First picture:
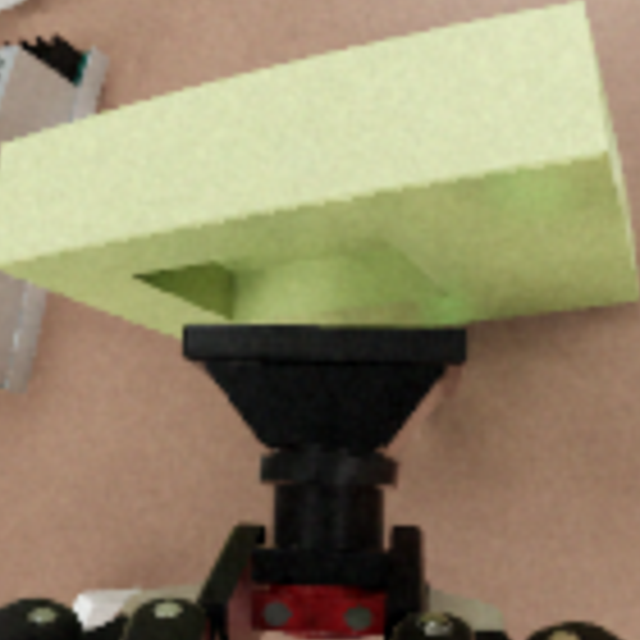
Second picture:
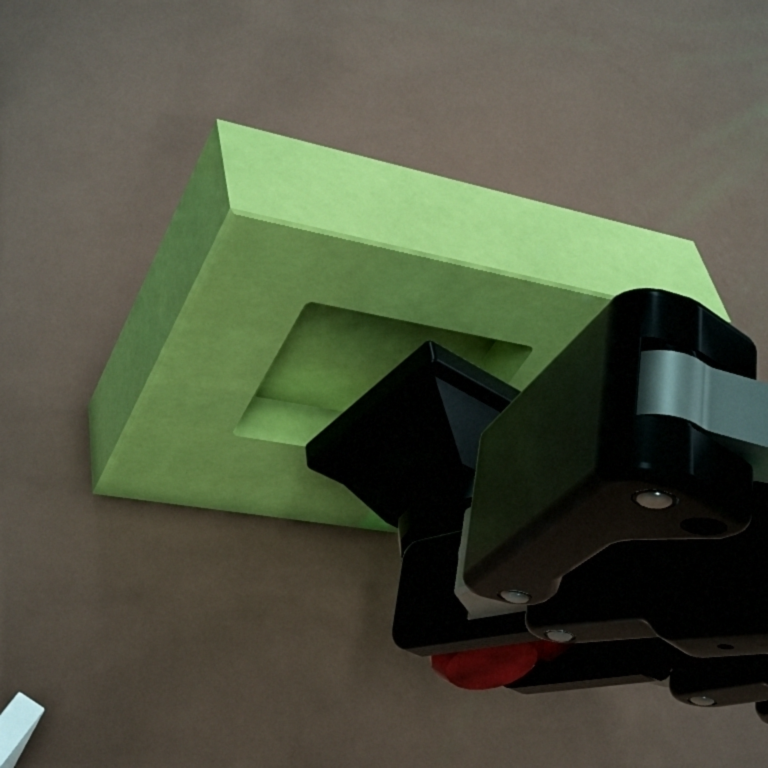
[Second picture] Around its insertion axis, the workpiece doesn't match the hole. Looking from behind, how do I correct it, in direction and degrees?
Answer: Counter-clockwise by 17°

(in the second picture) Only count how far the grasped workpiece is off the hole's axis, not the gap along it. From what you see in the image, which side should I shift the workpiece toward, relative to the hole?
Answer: The left

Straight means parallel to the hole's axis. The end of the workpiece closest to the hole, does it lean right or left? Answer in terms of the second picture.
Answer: It leans right.

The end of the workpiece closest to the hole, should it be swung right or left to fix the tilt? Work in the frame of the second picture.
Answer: It should be swung left.

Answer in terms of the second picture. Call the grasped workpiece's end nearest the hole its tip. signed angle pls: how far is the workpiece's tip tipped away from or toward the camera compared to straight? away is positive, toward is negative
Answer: +3°

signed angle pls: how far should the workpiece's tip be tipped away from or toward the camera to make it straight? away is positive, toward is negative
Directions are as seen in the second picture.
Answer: -3°
